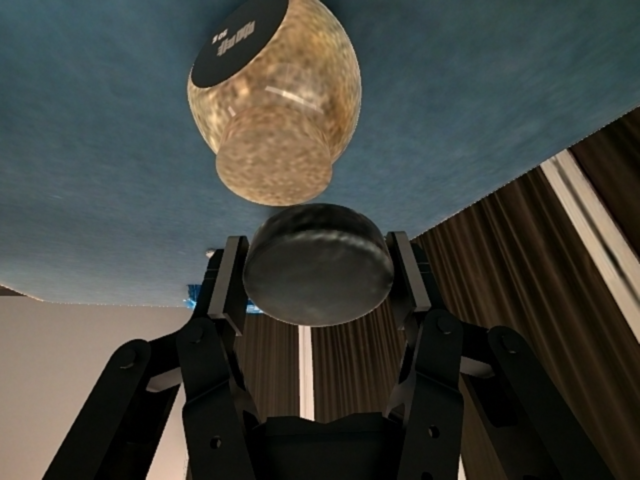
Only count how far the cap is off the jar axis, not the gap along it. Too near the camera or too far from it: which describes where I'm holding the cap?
Too far from it.

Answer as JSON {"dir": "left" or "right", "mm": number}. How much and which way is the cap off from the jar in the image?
{"dir": "right", "mm": 19.4}

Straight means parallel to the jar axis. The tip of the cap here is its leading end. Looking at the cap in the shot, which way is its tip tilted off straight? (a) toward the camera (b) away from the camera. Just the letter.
b

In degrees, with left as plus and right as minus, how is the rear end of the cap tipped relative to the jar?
+2°

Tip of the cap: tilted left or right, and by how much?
Right by 2°
